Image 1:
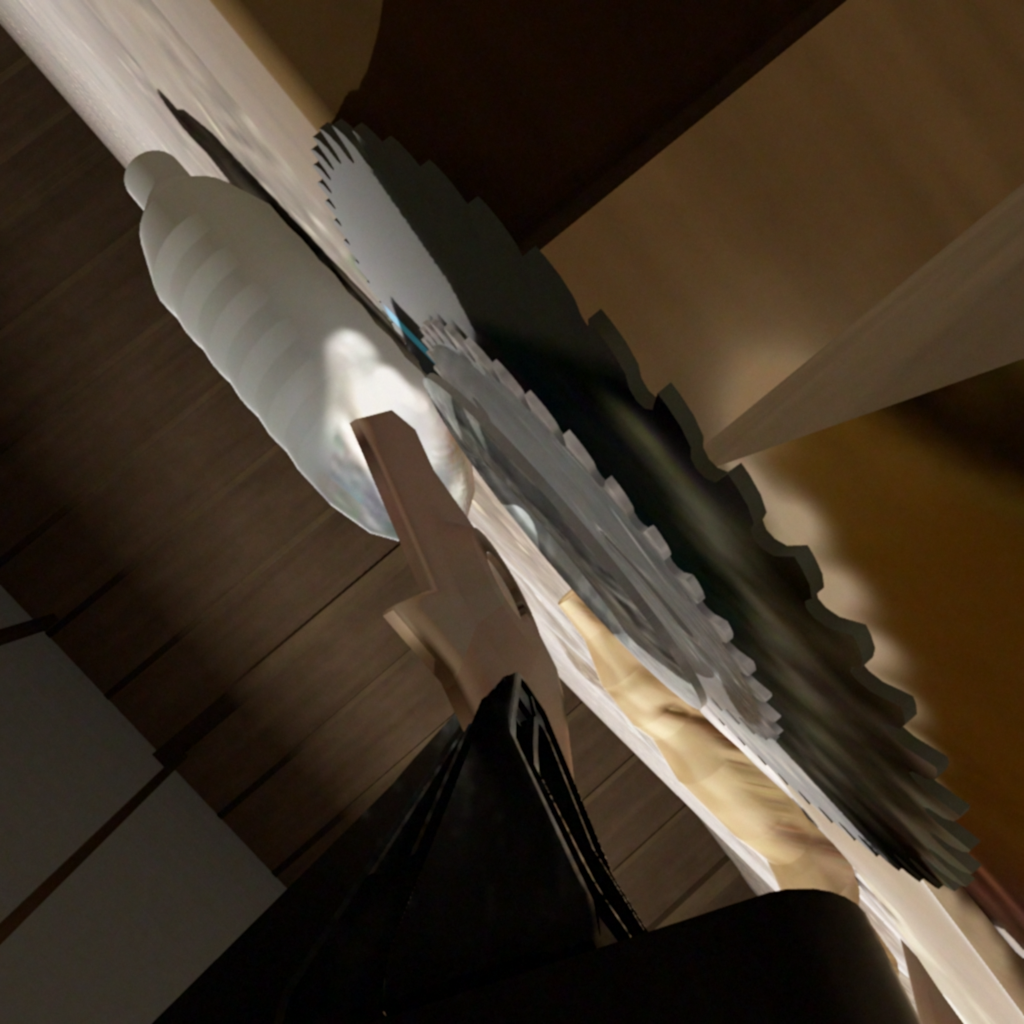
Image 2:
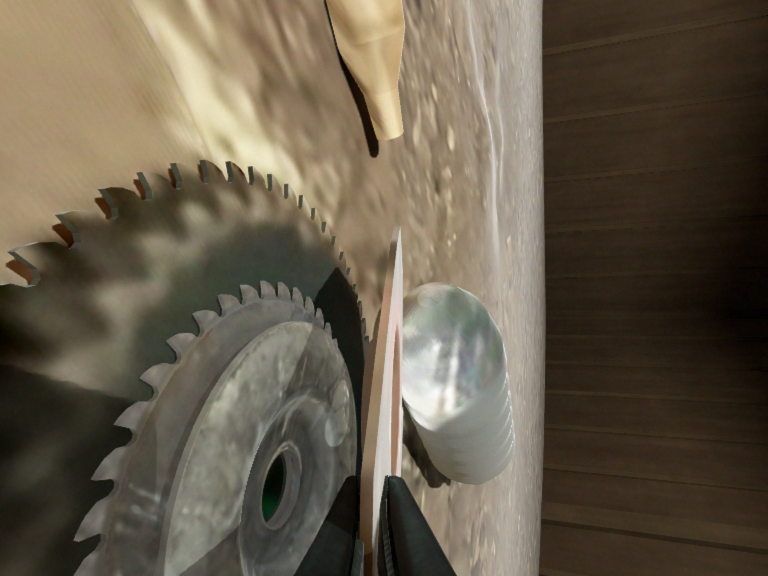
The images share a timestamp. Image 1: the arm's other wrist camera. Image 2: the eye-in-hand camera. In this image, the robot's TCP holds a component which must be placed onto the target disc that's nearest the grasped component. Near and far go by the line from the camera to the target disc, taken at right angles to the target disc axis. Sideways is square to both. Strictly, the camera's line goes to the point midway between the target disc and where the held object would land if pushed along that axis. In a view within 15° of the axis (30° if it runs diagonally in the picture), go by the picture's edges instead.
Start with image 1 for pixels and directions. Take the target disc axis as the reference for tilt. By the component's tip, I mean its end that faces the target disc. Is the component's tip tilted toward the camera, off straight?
Yes.

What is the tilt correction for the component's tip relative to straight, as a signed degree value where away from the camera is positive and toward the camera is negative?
+8°

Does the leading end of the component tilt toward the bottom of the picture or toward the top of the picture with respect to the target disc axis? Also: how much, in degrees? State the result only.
11 degrees down

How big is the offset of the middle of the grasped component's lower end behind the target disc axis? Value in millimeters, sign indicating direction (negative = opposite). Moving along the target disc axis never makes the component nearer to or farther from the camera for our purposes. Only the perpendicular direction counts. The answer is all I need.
+27.8

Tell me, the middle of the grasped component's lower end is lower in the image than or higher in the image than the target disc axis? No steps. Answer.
Higher

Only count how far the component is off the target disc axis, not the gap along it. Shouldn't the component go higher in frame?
No

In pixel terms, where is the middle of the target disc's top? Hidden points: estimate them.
(558, 564)

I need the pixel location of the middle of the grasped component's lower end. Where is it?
(507, 587)

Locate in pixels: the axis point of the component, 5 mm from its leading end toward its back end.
(491, 595)

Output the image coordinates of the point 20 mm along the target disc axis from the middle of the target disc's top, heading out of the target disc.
(492, 621)

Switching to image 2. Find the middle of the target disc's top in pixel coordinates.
(297, 481)

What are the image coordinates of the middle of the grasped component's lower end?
(369, 402)

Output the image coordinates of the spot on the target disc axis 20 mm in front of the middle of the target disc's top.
(365, 490)

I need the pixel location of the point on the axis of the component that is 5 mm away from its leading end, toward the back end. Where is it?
(385, 402)

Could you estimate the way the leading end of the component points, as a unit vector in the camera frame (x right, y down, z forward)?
[-1.00, -0.01, 0.08]

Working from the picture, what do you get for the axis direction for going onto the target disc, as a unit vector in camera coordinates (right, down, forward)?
[-0.95, 0.02, 0.32]

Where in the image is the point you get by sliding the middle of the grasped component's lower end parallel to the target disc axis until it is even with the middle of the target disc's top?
(331, 399)

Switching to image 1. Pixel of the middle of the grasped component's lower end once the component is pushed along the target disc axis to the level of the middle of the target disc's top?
(543, 556)

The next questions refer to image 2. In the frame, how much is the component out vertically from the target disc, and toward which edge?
23.5 mm, toward the top edge

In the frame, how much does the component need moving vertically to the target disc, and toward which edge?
23.5 mm, toward the bottom edge
